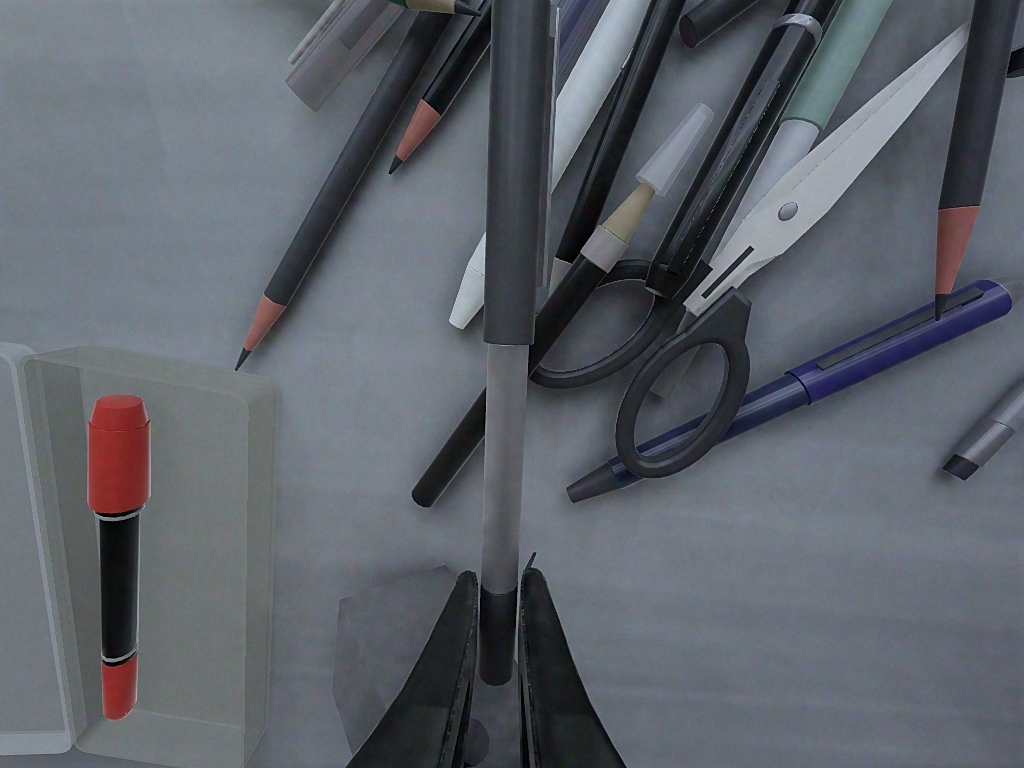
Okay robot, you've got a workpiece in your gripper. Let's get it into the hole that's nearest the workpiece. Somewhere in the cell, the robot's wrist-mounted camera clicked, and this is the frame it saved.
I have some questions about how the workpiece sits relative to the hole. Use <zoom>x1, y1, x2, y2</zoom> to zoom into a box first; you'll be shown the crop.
<zoom>350, 488, 630, 768</zoom>
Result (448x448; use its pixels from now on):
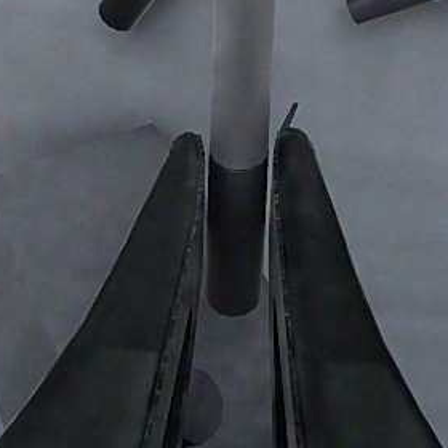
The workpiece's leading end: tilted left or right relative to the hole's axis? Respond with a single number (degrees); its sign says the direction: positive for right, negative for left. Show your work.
Leading end at (233, 292)
30 mm back along its center line: (240, 110)
If it were straight, that would be at (270, 125)
The difference has a component of 32.6 px left
At about 7.29 px/mm, that's 32.6 / 7.29 = 4.5 mm
Its tail end leans asin(4.5 / 30) = 9° that way, so its leading end points right
So: +9
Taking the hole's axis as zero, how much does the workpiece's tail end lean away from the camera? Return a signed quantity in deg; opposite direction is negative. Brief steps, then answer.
If it were straight, the workpiece would be seen about 40° from end-on
It's seen about 44° from end-on
Its tail end leans 44 - 40 = 4° away from the camera, so its leading end points toward the camera
So: +4
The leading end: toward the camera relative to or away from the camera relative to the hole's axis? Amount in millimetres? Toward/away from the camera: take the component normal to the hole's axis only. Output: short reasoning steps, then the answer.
Leading end at (233, 292), hole at (186, 405)
Gap along the axis ≈ 20.7 mm
Pushed straight in, it lands at (211, 392)
Its miss has a component of 18.9 px away from the camera
Scale that way ≈ 6.96 px/mm
Offset = 18.9 / 6.96 = 2.7 mm
So: Away, 2.7 mm
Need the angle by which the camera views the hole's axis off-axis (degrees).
34 degrees
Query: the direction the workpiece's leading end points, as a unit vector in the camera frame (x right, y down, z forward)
[-0.04, 0.98, 0.20]
